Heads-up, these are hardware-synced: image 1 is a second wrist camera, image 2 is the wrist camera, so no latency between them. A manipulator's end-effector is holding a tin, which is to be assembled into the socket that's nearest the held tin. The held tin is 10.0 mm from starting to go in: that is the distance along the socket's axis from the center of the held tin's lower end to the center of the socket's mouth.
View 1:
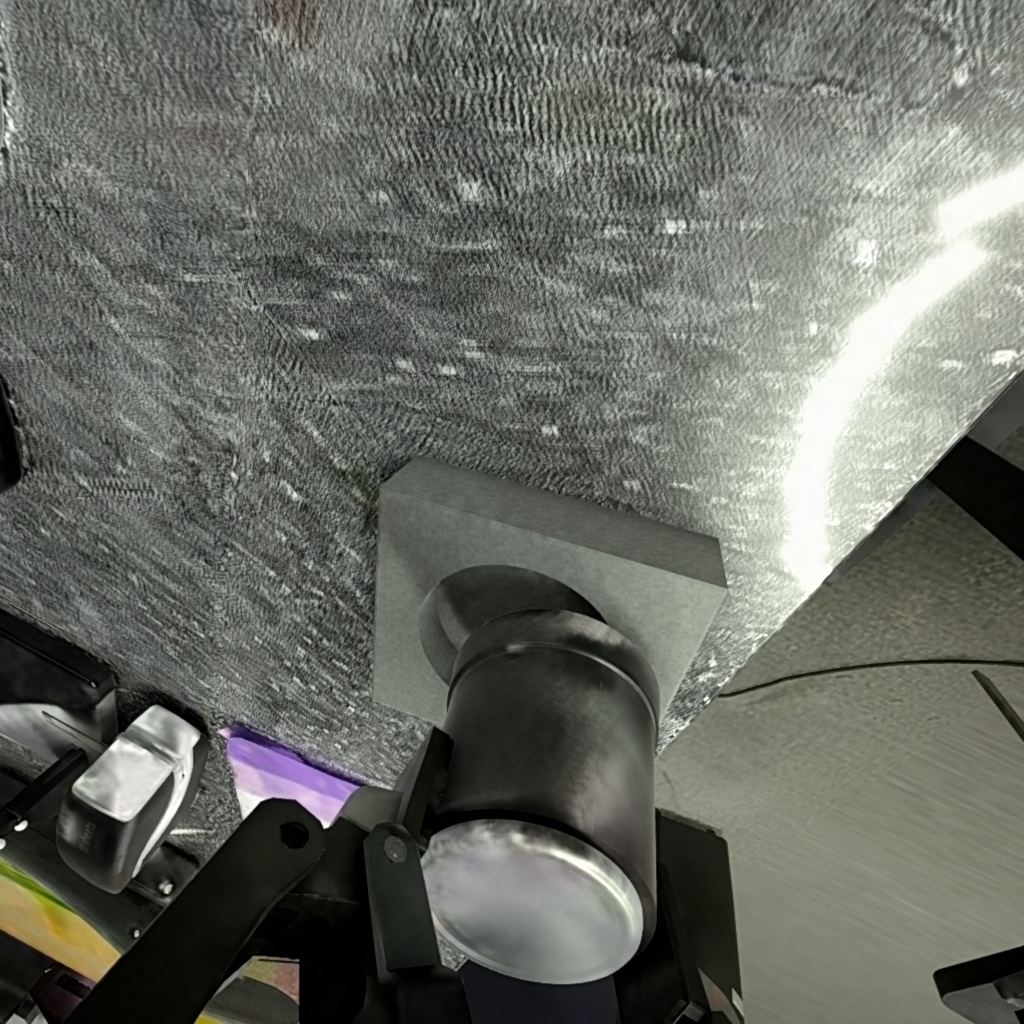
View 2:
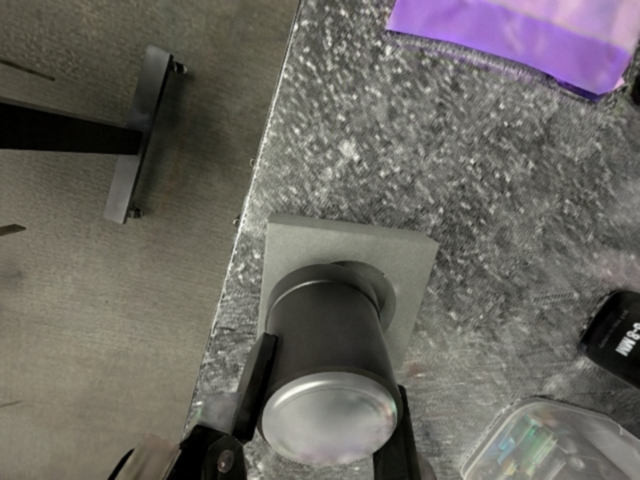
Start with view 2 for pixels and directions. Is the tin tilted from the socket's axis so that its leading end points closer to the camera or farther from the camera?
closer
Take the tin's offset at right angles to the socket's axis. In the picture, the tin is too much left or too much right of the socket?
Too much left
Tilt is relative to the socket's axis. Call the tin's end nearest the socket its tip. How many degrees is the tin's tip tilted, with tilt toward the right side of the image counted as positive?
5.4°
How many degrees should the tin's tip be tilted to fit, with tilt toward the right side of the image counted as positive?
-5.4°
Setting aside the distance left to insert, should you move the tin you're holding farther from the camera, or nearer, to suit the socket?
Farther
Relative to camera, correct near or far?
Far
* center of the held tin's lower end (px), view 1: [553, 693]
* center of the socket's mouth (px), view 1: [514, 650]
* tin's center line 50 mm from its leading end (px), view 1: [532, 824]
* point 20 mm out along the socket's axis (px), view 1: [499, 690]
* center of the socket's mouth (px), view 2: [344, 310]
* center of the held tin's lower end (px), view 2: [322, 312]
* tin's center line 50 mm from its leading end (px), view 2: [327, 379]
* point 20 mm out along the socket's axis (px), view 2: [350, 328]
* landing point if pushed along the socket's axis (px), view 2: [320, 304]
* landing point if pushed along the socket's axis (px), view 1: [557, 673]
